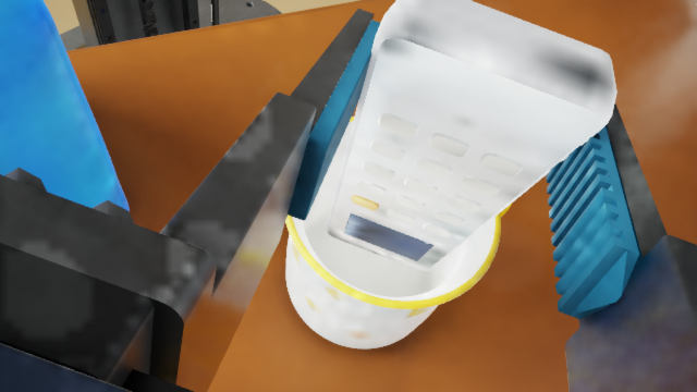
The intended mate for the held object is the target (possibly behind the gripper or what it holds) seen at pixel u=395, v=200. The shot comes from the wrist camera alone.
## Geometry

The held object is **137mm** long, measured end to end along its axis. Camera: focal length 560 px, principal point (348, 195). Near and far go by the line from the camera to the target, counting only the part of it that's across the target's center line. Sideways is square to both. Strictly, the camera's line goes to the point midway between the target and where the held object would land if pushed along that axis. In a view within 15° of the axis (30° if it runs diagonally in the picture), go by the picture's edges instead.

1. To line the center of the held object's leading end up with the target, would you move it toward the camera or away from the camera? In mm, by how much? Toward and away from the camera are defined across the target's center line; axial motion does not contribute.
away, 33 mm
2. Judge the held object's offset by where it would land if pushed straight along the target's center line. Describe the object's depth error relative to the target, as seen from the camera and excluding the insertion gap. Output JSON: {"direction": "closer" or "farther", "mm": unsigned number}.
{"direction": "closer", "mm": 33}
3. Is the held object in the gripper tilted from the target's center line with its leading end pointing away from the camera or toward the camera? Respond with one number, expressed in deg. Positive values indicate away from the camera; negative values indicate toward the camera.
+12
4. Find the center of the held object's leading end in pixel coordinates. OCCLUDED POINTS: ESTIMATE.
(379, 241)
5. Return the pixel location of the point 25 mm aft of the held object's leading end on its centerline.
(391, 224)
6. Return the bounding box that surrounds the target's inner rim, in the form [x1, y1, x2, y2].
[289, 117, 495, 300]
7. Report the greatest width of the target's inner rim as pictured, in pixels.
211 px
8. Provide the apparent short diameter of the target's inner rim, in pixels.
176 px
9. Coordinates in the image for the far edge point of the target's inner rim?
(429, 128)
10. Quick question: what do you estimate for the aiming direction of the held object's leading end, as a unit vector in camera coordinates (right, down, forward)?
[-0.11, 0.33, 0.94]
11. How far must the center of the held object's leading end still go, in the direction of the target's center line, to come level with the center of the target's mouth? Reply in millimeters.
17 mm
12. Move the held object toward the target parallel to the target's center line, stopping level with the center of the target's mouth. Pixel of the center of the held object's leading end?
(371, 259)
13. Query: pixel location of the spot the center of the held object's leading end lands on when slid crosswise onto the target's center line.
(404, 180)
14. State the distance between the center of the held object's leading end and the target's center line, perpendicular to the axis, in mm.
33 mm
